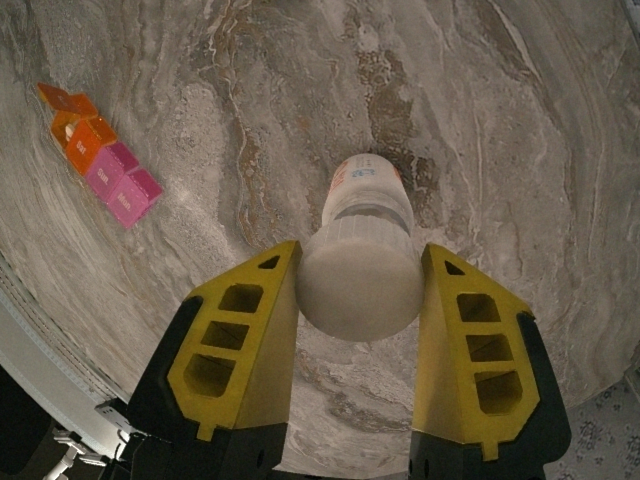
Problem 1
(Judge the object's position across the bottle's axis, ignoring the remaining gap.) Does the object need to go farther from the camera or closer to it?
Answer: Farther from the camera, by 2.1 mm.
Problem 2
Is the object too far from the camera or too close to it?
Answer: Too close to the camera, by 2.1 mm.
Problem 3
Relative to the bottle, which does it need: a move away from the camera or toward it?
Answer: away
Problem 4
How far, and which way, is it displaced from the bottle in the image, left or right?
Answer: 2.8 mm left
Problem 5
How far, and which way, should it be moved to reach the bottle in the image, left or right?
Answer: 2.8 mm right
